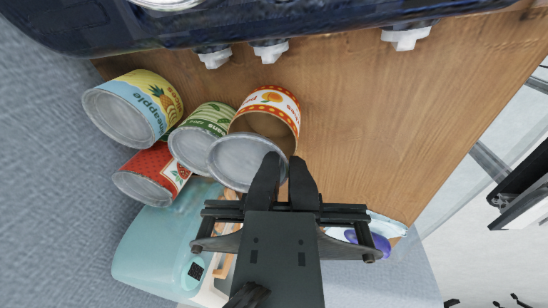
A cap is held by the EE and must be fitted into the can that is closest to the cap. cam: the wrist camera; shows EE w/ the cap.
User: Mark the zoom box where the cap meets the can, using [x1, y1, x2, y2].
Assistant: [190, 60, 340, 210]
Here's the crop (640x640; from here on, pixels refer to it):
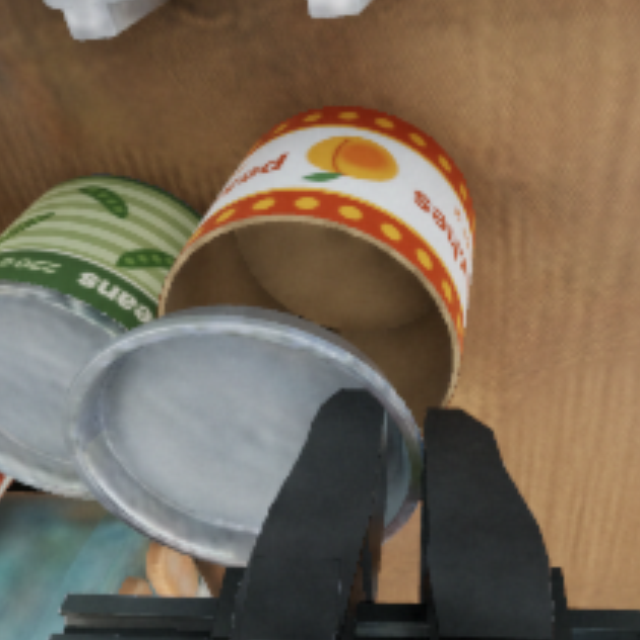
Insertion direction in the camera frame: [0.17, -0.66, 0.73]
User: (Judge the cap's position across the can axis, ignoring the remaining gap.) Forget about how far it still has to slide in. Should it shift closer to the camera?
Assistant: Yes
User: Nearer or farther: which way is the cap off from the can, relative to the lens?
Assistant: Farther
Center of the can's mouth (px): (306, 352)
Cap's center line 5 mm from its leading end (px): (248, 450)
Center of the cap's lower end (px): (253, 431)
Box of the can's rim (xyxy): [164, 221, 452, 455]
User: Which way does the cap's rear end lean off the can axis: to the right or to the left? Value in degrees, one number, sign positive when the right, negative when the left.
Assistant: 5
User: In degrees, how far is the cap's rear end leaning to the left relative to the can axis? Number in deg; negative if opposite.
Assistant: -5
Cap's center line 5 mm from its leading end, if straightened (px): (245, 450)
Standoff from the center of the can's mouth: 24.2 mm
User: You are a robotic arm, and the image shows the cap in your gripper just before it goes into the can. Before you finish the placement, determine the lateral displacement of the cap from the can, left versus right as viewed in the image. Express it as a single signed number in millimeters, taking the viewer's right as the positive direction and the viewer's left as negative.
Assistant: -4.3 mm
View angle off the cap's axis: 47 deg
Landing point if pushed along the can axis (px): (284, 354)
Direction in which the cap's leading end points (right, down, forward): [0.09, -0.68, 0.73]
